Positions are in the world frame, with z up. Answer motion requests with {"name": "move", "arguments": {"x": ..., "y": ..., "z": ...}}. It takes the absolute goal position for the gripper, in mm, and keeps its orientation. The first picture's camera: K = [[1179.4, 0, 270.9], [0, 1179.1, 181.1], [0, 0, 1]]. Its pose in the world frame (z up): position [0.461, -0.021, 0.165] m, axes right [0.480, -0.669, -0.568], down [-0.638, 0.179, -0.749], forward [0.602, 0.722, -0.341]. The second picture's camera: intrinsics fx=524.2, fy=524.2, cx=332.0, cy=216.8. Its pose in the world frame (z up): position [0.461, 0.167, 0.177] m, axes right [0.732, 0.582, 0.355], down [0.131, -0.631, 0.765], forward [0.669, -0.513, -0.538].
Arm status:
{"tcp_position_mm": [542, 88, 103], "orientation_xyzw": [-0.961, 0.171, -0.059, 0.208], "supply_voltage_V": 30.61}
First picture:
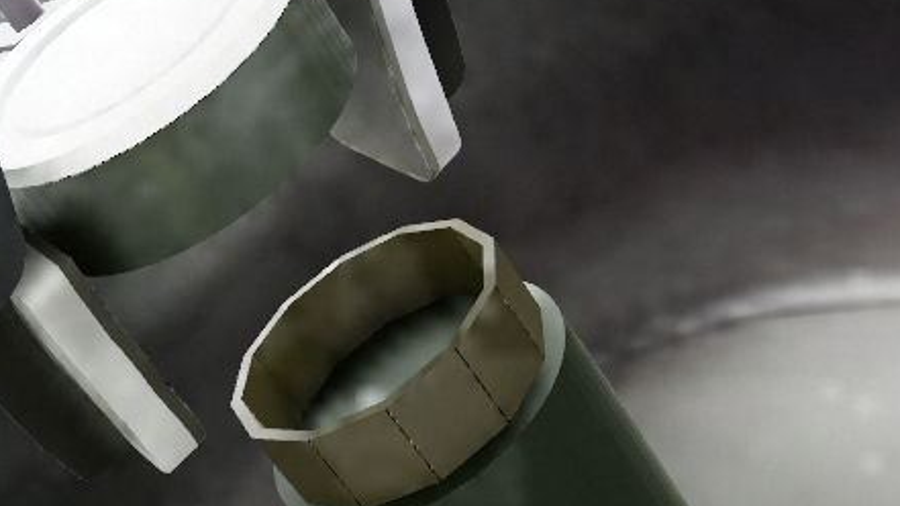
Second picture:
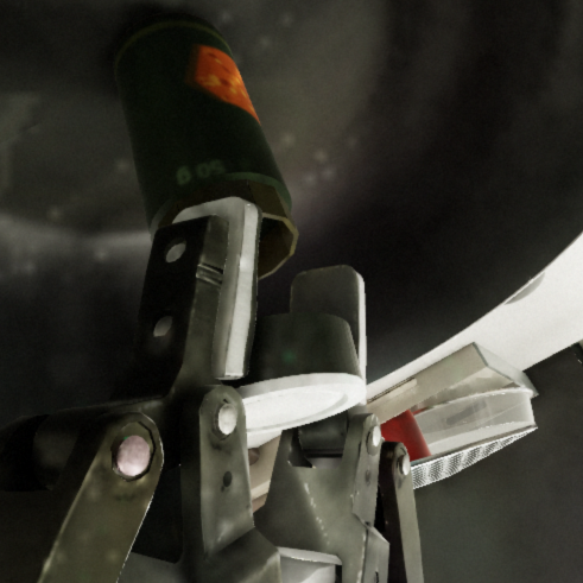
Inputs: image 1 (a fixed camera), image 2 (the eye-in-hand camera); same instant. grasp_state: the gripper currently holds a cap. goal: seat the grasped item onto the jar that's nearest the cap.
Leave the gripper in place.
{"name": "move", "arguments": {"x": 542, "y": 88, "z": 103}}
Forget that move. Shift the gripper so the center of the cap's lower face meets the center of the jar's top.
{"name": "move", "arguments": {"x": 543, "y": 86, "z": 74}}
